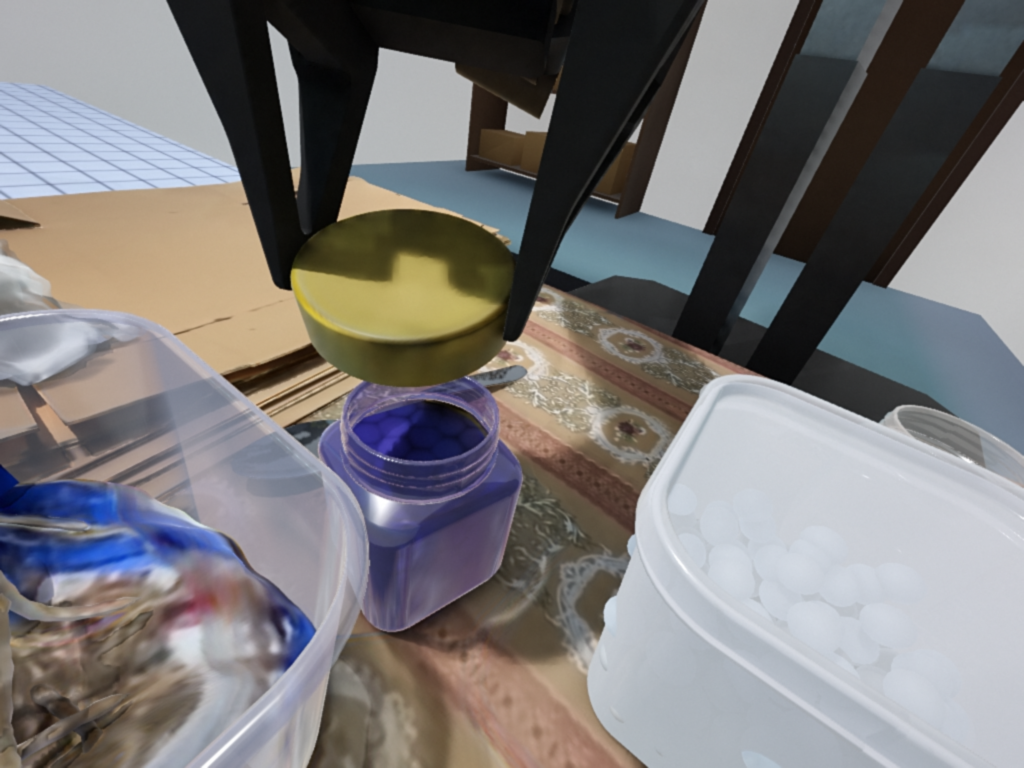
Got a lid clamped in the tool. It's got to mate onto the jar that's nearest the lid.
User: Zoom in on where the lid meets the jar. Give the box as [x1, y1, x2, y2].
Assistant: [210, 180, 550, 520]
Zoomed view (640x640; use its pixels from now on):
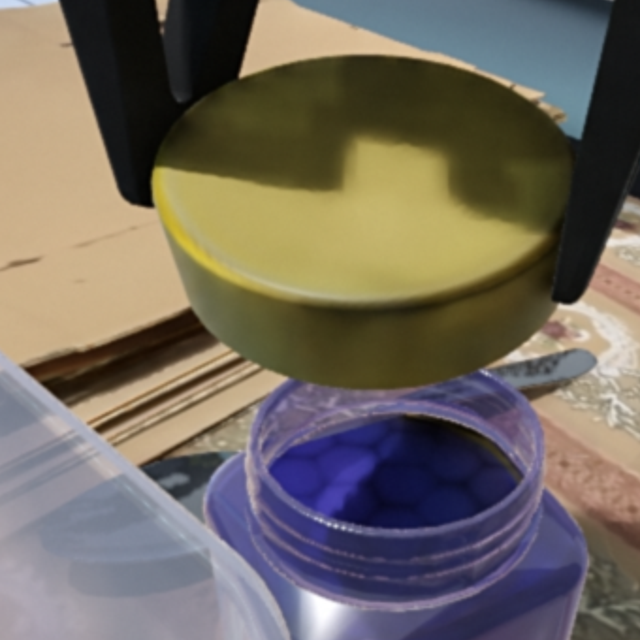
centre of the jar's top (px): [403, 428]
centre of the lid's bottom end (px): [384, 245]
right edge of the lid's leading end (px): [569, 248]
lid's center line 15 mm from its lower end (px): [377, 161]
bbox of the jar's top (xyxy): [249, 347, 544, 536]
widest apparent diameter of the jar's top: 295 px
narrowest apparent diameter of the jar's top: 189 px
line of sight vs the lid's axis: 49°
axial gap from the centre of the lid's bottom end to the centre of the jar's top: 37 mm
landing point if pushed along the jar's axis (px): [379, 428]

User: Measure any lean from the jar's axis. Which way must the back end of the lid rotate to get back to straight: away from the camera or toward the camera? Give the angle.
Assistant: Away from the camera, 14°

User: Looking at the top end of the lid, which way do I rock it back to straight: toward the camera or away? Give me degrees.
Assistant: Away from the camera, 14°

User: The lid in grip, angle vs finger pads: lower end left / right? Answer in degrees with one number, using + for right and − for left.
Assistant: 0

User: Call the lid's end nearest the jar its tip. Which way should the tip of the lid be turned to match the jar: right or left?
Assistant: Left

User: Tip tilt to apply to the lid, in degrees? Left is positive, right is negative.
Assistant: +4°
